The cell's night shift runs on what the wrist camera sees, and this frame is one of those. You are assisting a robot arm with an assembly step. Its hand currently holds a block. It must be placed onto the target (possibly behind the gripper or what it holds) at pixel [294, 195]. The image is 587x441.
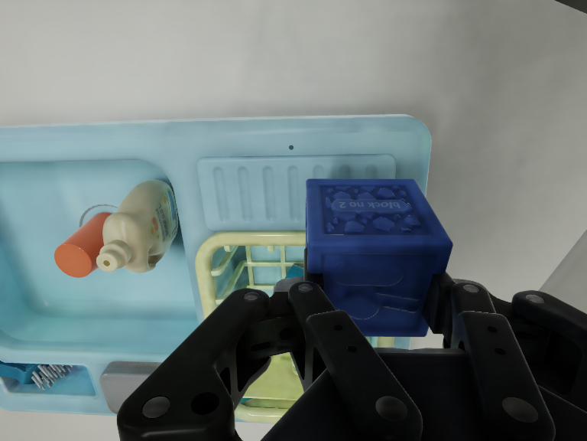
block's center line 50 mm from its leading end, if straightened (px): [364, 271]
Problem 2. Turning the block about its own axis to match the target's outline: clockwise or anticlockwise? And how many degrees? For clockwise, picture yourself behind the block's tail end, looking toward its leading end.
anticlockwise, 3 degrees
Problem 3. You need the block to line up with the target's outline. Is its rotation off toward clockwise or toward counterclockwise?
It's off toward clockwise.
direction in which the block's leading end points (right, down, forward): [0.02, -0.55, 0.83]
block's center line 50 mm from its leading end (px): [371, 289]
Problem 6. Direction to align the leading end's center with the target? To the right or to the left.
left
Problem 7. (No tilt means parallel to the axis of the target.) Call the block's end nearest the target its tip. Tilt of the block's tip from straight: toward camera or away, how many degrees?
Toward, 11°
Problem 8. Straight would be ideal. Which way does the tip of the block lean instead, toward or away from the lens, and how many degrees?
Toward the lens, 11°
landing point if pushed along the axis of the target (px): [351, 198]
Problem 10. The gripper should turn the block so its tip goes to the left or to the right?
So the tip goes to the right.
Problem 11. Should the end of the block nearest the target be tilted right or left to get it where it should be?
right
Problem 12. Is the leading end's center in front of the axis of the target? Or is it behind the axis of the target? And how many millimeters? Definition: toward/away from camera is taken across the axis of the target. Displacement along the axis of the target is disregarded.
behind, 0.6 mm
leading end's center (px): [355, 222]
